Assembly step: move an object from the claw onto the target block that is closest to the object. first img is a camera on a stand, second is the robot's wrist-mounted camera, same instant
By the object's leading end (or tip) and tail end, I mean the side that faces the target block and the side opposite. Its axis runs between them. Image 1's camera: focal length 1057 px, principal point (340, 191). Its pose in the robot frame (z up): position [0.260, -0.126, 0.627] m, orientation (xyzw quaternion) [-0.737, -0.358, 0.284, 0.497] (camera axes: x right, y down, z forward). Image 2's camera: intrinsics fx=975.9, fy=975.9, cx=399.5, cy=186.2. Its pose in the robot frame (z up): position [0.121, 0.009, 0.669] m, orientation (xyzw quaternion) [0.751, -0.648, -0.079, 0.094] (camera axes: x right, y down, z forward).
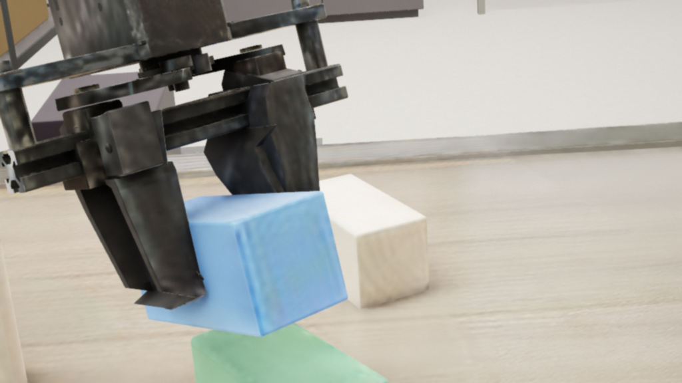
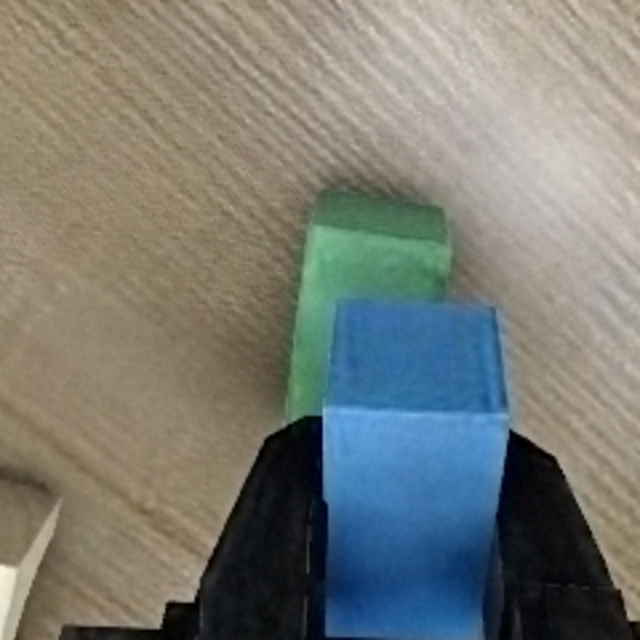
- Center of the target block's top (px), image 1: (283, 356)
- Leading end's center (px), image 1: (243, 310)
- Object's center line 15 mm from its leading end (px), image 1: (229, 256)
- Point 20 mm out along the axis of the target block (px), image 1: (277, 290)
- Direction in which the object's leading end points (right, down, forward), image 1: [0.23, 0.96, 0.15]
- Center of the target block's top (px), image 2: (361, 368)
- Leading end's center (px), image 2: (406, 426)
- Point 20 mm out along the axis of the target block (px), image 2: (357, 414)
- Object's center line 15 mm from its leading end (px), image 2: (406, 486)
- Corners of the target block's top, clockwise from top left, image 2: (307, 223), (455, 244), (411, 503), (273, 485)
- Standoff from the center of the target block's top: 16.4 mm
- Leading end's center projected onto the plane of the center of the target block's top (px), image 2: (405, 387)
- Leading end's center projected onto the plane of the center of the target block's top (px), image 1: (248, 364)
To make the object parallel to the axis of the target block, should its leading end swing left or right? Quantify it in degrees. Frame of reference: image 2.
0 deg
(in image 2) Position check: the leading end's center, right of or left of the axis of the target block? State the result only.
Right
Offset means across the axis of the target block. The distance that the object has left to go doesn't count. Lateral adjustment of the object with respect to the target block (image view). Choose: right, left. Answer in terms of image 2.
Left
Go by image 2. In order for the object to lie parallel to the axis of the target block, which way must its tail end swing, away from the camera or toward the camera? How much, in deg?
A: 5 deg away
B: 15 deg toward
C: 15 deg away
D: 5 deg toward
B
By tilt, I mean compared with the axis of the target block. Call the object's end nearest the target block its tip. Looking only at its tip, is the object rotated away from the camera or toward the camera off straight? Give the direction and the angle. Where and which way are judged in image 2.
Toward the camera, 15°
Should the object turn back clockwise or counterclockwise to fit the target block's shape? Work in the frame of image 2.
clockwise
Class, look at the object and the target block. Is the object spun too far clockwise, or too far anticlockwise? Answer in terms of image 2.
anticlockwise
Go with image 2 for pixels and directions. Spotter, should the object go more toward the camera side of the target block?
Yes
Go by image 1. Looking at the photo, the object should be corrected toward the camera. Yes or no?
No
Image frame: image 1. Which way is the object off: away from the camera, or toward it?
toward
